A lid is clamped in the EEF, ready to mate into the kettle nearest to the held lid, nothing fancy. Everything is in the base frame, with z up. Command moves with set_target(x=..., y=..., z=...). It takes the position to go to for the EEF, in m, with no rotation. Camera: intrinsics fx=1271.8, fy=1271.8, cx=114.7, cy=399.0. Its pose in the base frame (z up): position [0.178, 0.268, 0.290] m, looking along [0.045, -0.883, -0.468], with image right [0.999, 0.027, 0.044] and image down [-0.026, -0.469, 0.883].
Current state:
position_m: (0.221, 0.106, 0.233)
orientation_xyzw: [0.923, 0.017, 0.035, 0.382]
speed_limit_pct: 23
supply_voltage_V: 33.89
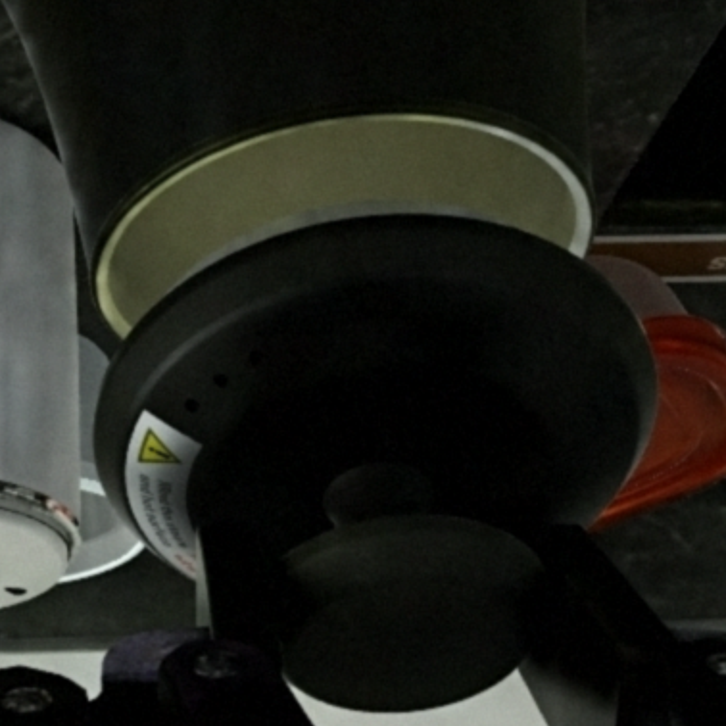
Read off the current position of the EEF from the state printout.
(0.221, 0.106, 0.233)
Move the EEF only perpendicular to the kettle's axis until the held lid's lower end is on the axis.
set_target(x=0.222, y=0.100, z=0.233)
